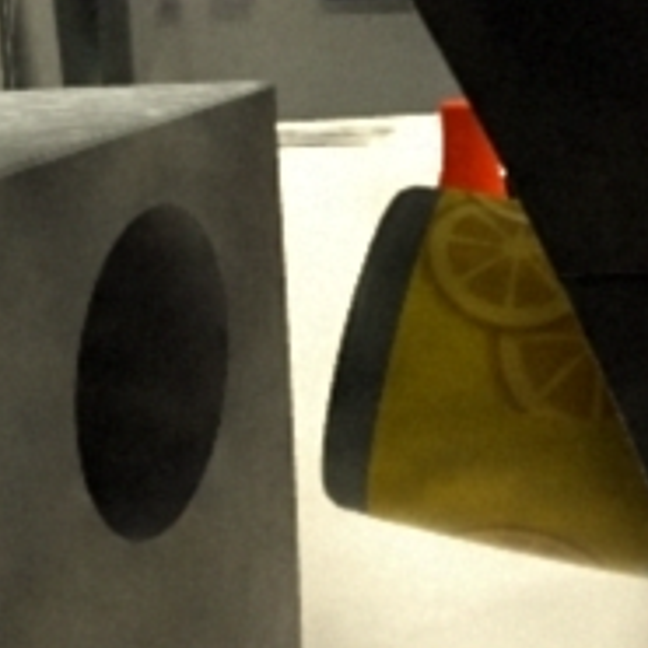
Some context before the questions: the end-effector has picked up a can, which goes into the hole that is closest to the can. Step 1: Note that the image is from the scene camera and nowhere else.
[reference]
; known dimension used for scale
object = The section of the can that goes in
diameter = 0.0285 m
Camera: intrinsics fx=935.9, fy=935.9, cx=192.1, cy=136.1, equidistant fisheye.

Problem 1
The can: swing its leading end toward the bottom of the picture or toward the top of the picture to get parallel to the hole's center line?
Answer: Down
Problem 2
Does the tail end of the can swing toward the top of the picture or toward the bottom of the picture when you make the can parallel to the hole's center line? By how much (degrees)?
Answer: 10 deg up
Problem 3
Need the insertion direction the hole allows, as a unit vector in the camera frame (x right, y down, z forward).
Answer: [-0.91, 0.01, 0.41]
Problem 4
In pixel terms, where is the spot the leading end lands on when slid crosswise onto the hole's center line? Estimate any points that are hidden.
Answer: (354, 391)
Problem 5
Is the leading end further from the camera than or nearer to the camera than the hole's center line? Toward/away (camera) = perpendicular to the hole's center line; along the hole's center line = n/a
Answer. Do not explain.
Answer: Further
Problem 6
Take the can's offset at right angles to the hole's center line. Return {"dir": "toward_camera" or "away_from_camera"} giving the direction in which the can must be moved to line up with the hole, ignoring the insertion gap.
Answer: {"dir": "toward_camera"}
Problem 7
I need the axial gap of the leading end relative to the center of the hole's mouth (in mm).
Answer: 16.7
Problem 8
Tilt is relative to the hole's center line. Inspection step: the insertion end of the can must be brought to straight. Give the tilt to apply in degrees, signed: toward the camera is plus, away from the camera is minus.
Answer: -3°
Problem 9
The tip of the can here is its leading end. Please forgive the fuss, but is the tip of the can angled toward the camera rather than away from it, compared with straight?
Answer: Yes
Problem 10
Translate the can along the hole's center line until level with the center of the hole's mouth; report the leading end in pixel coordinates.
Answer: (192, 332)
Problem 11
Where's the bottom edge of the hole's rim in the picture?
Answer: (148, 540)
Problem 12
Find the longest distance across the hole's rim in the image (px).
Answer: 338
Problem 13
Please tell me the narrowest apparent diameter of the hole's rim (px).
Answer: 150
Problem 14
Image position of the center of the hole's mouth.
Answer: (163, 374)
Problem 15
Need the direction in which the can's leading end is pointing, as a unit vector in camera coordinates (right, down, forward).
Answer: [-0.90, -0.16, 0.40]
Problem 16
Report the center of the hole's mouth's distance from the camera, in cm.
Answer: 8.1 cm
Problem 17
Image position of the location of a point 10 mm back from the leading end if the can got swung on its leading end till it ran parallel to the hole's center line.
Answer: (489, 350)
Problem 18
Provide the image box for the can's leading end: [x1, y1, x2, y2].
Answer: [316, 182, 414, 504]
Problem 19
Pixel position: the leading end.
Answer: (372, 344)
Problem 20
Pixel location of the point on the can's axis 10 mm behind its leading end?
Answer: (487, 370)
